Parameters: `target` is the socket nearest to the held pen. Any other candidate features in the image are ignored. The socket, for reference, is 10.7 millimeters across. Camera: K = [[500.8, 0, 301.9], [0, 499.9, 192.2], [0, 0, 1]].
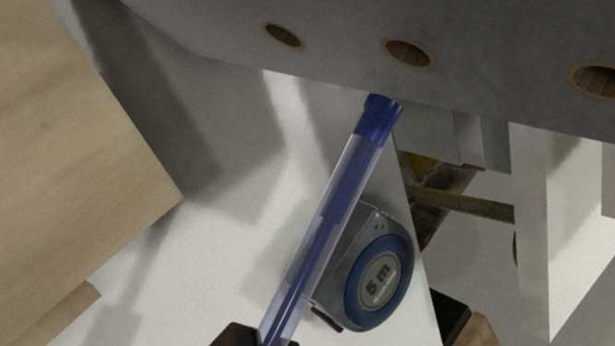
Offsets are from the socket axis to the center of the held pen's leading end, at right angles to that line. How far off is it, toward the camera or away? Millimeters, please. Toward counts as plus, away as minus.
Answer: -5 mm
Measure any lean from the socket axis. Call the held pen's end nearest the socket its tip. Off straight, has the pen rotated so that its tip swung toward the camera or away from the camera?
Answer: Toward the camera
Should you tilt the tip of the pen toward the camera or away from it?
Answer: away
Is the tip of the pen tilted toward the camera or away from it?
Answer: toward
